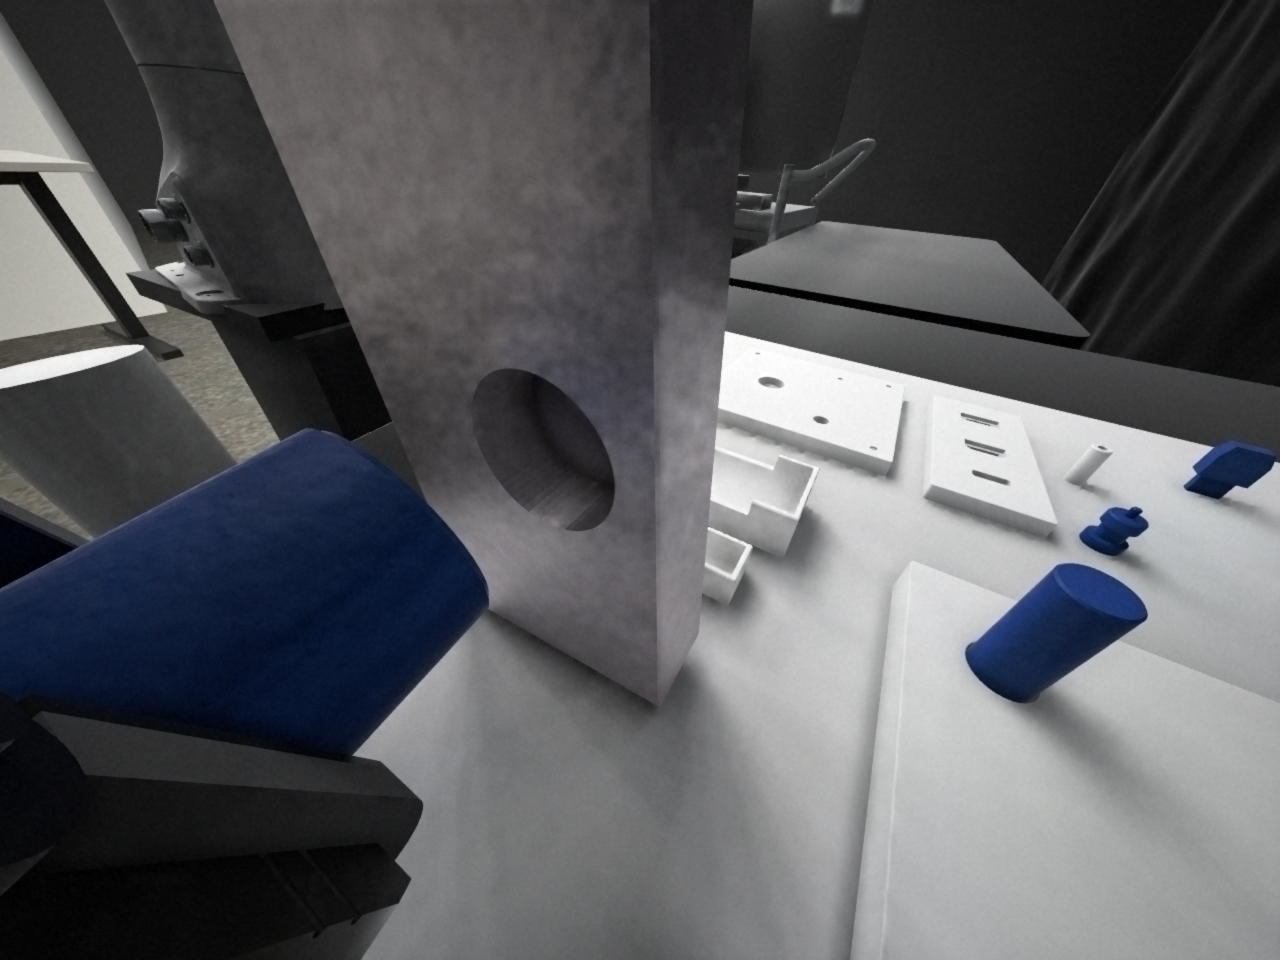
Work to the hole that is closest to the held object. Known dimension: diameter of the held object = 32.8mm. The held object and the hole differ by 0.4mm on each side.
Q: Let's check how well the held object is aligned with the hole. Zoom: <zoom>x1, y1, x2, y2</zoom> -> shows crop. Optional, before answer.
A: <zoom>60, 120, 780, 840</zoom>
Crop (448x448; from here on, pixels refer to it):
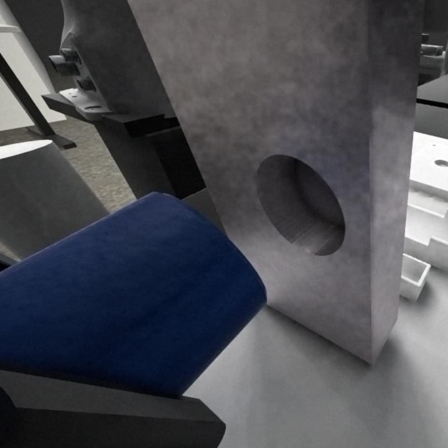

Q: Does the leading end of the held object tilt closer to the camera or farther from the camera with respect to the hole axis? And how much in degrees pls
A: Closer, 5 degrees

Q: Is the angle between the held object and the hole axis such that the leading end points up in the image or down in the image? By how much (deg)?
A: Up, 5 degrees
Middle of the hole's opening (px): (297, 210)
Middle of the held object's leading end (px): (213, 252)
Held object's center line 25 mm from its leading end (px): (81, 355)
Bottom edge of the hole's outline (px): (330, 254)
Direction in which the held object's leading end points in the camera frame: [0.51, -0.61, 0.61]
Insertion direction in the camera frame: [0.50, -0.51, 0.70]
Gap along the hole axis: 25.7 mm
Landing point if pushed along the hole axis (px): (293, 200)
